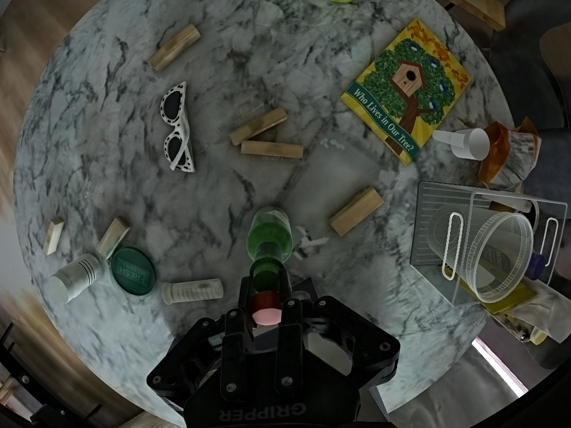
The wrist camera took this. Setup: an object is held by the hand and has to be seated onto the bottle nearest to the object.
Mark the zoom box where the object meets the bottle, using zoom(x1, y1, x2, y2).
zoom(210, 240, 310, 340)
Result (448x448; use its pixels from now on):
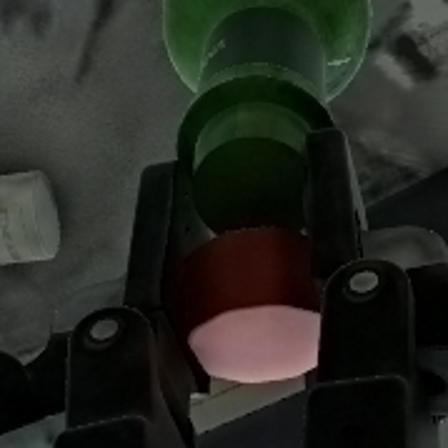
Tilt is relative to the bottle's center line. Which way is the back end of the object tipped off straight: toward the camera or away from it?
The back end is tipped away from the camera.
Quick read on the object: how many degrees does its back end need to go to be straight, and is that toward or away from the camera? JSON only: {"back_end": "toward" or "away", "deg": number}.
{"back_end": "toward", "deg": 23}
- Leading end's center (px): (256, 269)
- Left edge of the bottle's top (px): (190, 188)
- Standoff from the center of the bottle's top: 0.0066 m
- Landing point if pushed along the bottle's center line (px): (258, 248)
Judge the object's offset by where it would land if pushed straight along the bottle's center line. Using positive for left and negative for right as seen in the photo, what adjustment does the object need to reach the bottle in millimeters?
+1.1 mm
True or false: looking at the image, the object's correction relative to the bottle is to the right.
False
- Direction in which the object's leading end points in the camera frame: [-0.12, -0.59, 0.80]
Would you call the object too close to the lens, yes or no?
No
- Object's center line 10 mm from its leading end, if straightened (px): (254, 304)
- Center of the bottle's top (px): (254, 193)
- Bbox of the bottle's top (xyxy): [191, 136, 318, 248]
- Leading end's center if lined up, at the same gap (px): (253, 213)
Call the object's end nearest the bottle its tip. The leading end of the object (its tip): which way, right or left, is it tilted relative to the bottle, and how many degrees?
Left, 7°
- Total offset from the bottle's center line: 0.0103 m
